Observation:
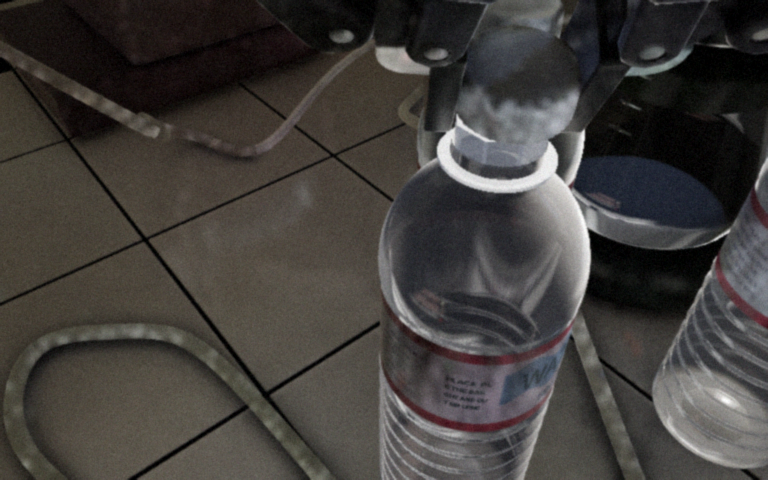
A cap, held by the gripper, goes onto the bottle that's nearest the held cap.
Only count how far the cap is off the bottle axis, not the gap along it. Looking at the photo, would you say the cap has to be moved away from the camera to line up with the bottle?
Yes
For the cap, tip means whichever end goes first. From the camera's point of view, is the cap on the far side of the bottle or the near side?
The near side
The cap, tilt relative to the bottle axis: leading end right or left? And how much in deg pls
Left, 3 degrees
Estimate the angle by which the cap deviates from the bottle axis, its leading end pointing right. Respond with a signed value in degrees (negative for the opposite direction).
-3
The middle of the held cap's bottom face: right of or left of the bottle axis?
Right
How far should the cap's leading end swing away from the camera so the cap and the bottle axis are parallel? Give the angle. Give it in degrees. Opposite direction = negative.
-14
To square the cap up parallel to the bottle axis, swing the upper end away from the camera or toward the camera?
Away
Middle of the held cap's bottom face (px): (512, 99)
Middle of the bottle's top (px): (502, 117)
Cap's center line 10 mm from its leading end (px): (519, 68)
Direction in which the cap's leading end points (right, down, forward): [0.00, 0.54, 0.84]
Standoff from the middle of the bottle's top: 6.3 mm
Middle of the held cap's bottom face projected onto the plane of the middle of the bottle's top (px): (508, 122)
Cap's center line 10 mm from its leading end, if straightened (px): (518, 61)
